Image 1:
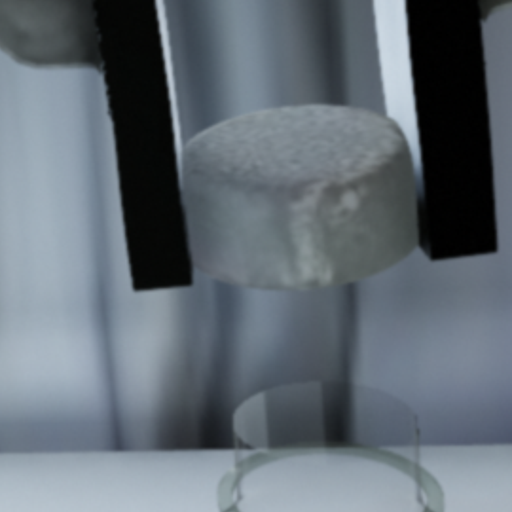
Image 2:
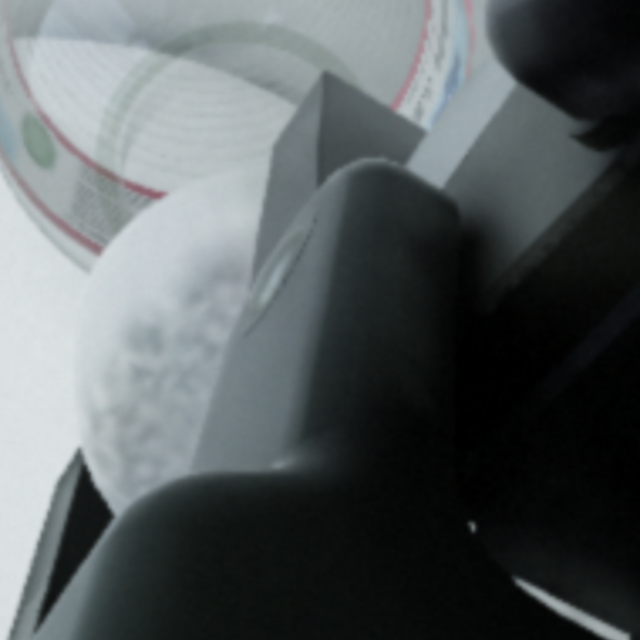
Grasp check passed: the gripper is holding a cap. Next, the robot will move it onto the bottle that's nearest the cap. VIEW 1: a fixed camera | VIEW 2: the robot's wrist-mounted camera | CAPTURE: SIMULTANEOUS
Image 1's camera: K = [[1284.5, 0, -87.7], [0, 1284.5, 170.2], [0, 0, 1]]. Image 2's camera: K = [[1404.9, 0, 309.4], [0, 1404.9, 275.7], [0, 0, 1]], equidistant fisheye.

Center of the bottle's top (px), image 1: (322, 420)
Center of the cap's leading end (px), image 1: (300, 234)
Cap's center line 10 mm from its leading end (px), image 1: (291, 158)
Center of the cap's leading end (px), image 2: (267, 341)
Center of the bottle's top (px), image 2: (244, 200)
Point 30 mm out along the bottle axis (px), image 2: (264, 342)
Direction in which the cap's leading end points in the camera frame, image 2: [-0.17, -0.47, 0.87]
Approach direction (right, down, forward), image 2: [-0.09, -0.38, 0.92]
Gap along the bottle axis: 25.5 mm
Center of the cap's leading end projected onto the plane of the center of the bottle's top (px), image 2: (249, 220)
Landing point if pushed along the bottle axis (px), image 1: (312, 425)

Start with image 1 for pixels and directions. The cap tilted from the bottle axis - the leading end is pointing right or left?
Right

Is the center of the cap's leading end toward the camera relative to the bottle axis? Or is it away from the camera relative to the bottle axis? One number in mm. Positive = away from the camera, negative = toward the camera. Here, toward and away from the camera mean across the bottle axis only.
-1.5

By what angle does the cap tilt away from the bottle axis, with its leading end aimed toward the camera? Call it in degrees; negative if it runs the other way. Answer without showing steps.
-7

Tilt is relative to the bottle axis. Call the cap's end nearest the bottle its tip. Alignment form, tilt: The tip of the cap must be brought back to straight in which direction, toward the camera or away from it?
The tip must be brought back 7° toward the camera.
